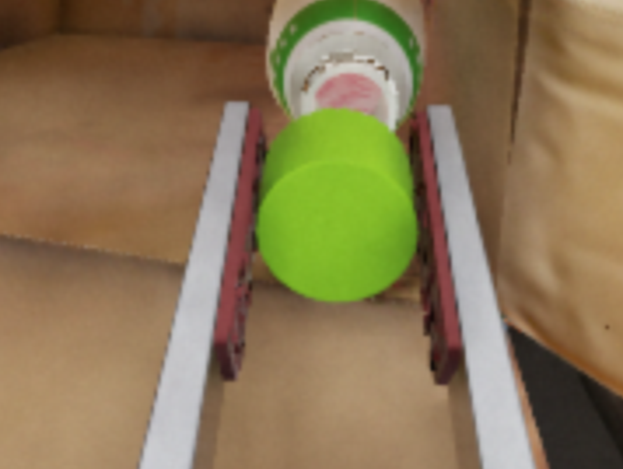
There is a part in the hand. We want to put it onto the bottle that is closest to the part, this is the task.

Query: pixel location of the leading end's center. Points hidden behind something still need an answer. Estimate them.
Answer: (336, 175)

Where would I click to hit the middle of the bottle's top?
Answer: (349, 111)

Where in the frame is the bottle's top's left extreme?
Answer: (302, 112)

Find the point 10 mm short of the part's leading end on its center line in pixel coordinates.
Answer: (337, 209)

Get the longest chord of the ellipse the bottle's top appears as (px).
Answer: 95

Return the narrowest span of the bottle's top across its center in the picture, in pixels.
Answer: 92

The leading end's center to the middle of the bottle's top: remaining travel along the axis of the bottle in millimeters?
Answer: 26 mm

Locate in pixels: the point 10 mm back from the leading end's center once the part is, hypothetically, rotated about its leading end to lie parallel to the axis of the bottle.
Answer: (337, 202)

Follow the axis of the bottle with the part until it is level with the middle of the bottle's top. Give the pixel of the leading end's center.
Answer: (336, 123)

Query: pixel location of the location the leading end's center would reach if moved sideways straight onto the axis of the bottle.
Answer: (352, 161)

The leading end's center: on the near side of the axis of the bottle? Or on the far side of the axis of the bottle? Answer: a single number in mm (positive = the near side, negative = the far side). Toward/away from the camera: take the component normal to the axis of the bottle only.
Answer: -3

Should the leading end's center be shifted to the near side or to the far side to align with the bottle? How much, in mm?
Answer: 3 mm to the near side

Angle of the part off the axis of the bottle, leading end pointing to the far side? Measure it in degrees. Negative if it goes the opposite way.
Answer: -8

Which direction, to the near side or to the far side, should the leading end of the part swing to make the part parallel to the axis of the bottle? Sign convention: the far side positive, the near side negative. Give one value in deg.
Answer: 8
